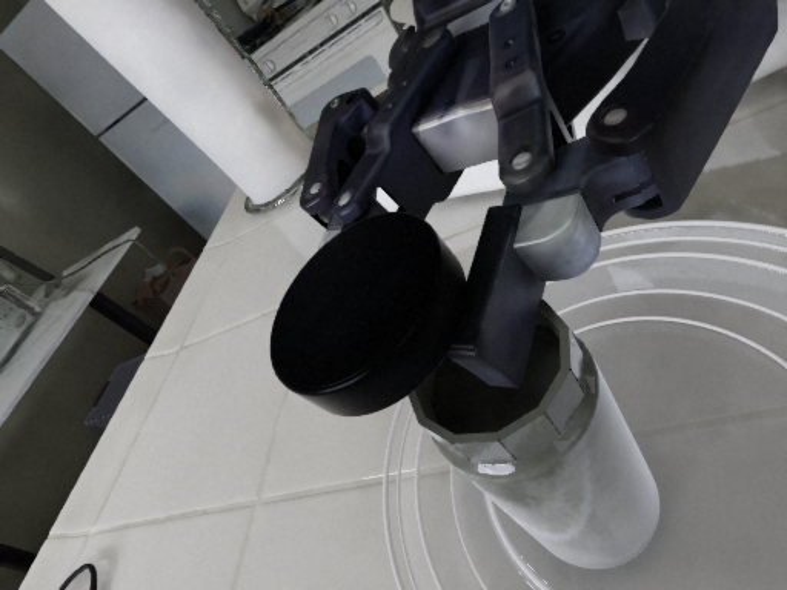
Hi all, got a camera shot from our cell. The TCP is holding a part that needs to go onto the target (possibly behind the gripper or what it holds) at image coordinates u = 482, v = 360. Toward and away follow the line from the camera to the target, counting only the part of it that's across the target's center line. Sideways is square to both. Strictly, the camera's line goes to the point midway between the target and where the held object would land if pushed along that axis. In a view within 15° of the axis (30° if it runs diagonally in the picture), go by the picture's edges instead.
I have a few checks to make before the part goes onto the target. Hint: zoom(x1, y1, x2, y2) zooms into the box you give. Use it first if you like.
zoom(220, 100, 710, 590)
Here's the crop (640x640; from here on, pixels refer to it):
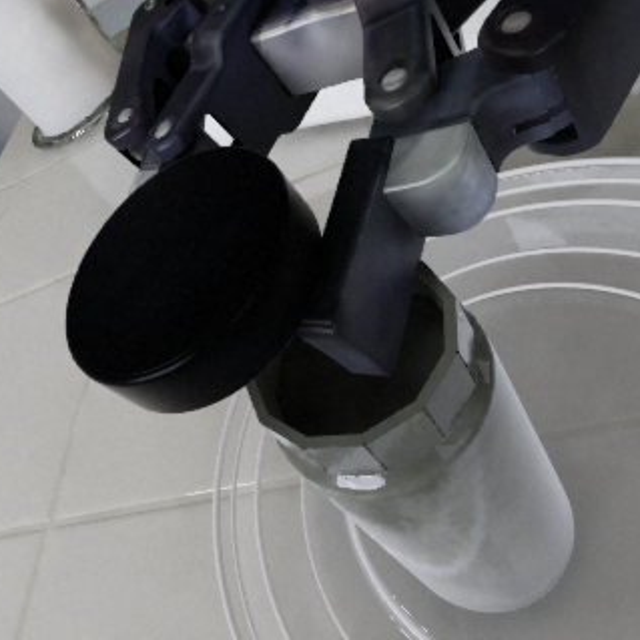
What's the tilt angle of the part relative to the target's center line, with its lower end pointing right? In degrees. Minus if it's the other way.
5
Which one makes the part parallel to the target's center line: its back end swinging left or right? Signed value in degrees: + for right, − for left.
5
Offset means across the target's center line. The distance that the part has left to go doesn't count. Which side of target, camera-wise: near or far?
Far.
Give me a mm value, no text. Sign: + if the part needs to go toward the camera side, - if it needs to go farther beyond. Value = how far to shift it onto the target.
14
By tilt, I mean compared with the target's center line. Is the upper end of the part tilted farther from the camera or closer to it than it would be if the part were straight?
closer
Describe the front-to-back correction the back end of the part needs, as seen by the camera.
Leaning away from the camera
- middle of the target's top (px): (342, 340)
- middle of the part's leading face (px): (206, 289)
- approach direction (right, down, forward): [0.53, 0.61, 0.59]
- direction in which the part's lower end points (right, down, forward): [0.57, 0.54, 0.62]
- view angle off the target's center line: 41°
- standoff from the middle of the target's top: 17 mm
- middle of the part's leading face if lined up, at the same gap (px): (297, 283)
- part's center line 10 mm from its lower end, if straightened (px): (173, 253)
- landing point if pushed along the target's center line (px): (255, 340)
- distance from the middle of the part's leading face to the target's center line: 18 mm
